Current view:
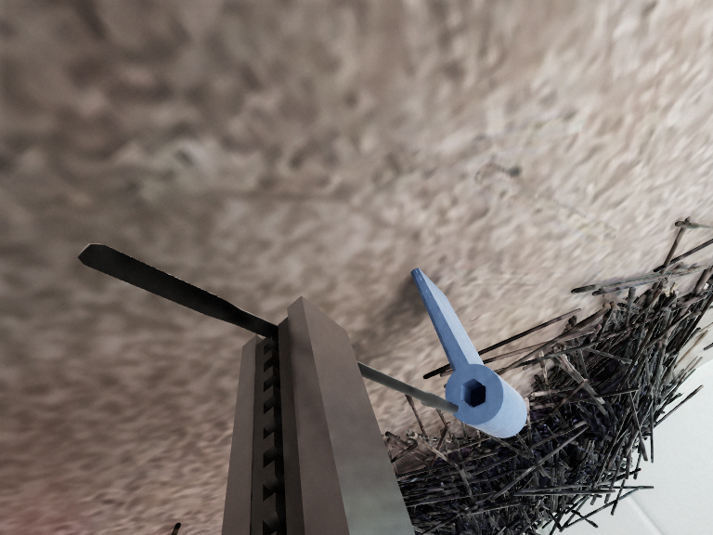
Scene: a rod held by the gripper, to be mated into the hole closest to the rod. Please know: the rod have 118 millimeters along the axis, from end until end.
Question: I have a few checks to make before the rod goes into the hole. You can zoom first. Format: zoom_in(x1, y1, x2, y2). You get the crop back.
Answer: zoom_in(390, 350, 510, 470)
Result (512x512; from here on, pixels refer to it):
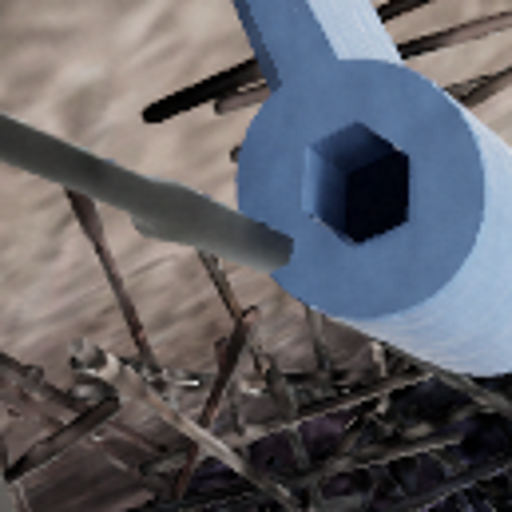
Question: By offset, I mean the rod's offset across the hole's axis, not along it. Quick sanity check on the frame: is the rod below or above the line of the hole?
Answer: Below
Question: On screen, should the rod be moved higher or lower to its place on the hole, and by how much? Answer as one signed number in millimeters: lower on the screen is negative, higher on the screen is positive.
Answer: +7.8 mm
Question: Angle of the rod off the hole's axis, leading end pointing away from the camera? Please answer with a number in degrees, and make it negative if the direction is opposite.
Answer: +1
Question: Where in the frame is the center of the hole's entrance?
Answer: (355, 183)
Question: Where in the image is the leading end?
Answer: (277, 254)
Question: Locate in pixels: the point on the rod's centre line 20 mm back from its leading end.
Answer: (173, 208)
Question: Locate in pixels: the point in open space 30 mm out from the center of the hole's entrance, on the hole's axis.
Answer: (207, 87)
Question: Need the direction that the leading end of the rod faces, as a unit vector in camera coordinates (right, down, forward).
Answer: [0.55, 0.42, 0.72]
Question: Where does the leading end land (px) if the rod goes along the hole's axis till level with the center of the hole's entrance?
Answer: (288, 259)
